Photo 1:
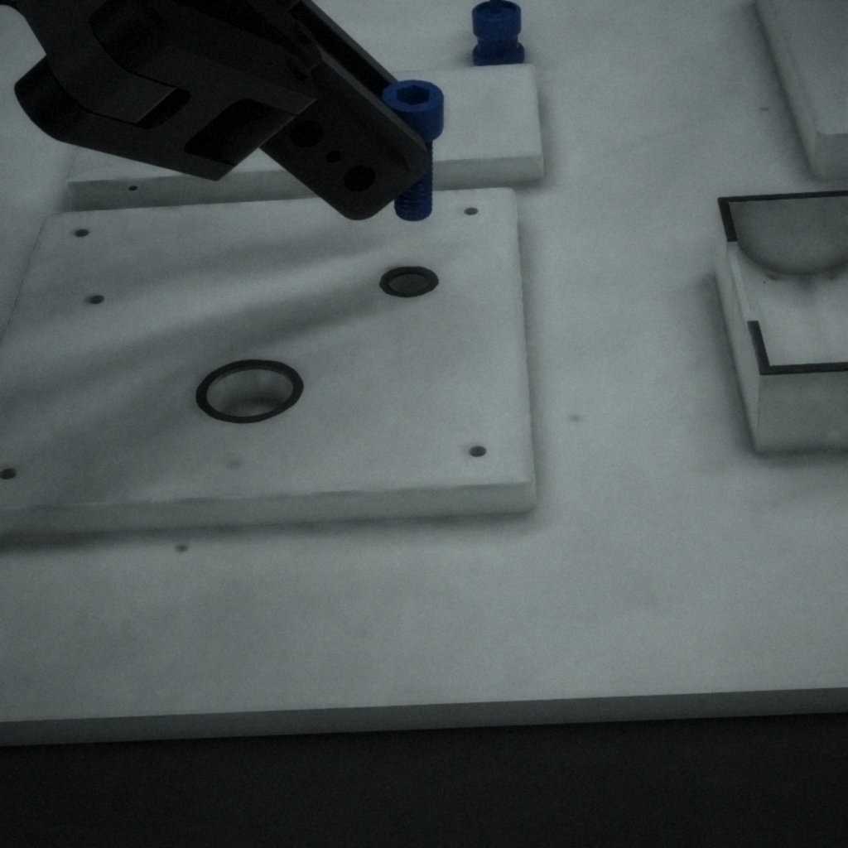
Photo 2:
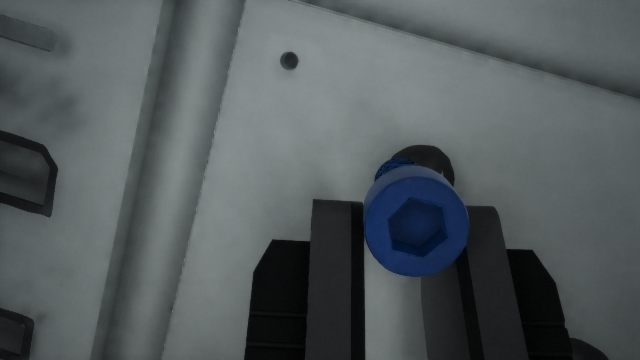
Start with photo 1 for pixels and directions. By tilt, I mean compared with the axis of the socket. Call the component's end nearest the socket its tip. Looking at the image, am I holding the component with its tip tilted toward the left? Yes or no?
Yes

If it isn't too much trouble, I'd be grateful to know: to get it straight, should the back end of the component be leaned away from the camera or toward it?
Away

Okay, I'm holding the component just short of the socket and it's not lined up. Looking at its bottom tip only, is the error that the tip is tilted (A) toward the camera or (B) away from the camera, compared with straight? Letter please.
B

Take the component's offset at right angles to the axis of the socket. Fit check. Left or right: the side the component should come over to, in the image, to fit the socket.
Left

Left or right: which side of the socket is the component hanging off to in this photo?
right

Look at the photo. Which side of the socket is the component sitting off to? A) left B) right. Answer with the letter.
B

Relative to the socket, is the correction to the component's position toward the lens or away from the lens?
Toward the lens
